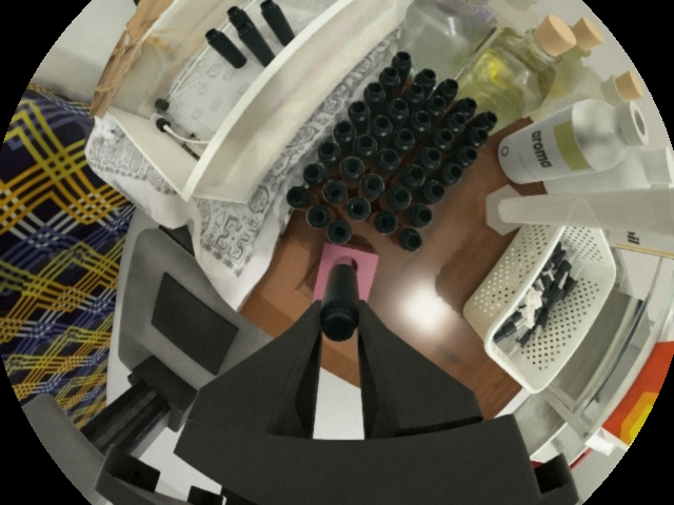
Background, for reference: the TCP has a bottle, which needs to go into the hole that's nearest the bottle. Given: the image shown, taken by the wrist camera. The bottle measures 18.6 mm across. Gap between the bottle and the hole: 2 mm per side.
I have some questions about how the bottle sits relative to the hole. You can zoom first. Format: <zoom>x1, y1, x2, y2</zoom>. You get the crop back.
<zoom>280, 230, 400, 350</zoom>
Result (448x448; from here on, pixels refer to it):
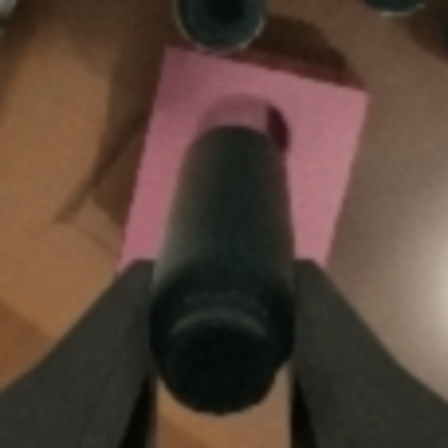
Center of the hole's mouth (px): [241, 142]
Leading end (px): [233, 175]
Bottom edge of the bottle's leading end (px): [232, 225]
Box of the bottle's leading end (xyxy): [178, 123, 287, 225]
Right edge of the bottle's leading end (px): [287, 175]
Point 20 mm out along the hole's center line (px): [237, 161]
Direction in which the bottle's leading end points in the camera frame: [0.05, -0.23, 0.97]

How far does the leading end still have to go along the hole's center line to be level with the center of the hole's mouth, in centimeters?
Can't tell exactly from nearly end-on: probably 4.60 to 6.80 cm. A look from the side would settle it.
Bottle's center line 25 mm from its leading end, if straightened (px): [226, 215]

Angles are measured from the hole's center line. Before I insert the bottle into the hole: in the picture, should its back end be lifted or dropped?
Lifted

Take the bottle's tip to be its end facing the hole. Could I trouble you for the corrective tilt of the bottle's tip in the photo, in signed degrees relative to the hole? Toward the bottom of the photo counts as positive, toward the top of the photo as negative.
+6°

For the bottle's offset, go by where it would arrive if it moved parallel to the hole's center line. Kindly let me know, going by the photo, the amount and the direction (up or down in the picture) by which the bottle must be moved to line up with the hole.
Down, 4.9 mm

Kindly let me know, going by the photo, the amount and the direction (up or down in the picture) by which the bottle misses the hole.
Up, 4.9 mm
